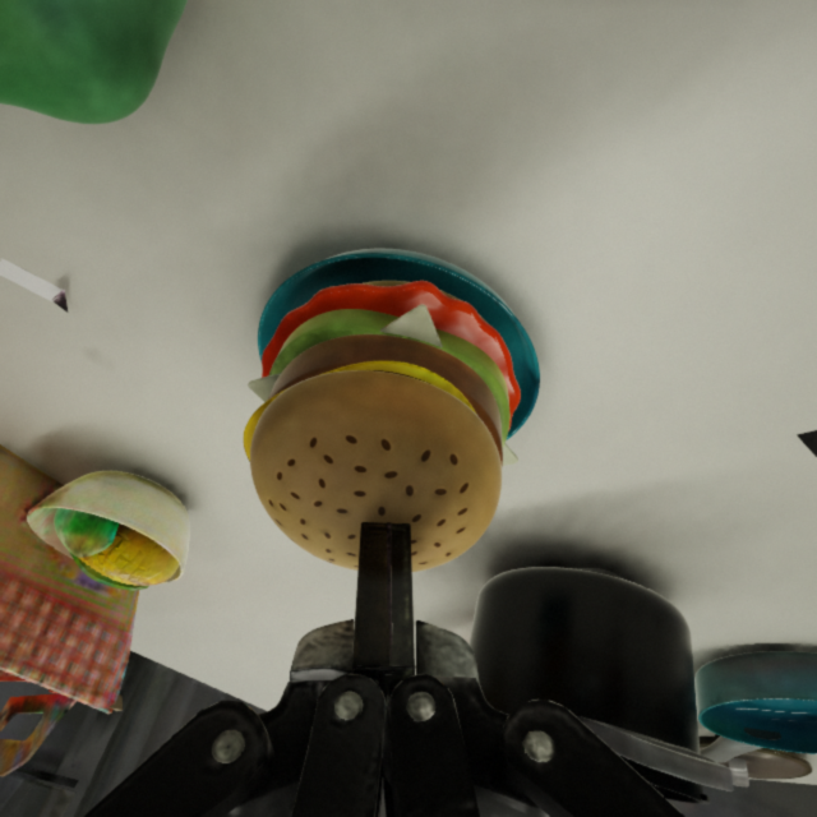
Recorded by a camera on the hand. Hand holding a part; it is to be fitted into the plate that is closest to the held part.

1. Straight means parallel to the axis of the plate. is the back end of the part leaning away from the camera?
no

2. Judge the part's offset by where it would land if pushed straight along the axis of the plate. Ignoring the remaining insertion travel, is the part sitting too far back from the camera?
No.

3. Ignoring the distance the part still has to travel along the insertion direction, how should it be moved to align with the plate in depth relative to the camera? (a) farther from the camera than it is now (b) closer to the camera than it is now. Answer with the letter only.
a

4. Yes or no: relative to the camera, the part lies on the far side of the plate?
No

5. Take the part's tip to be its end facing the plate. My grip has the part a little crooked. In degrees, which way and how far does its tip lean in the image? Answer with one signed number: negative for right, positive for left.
3°

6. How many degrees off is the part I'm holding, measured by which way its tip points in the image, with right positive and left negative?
-3°
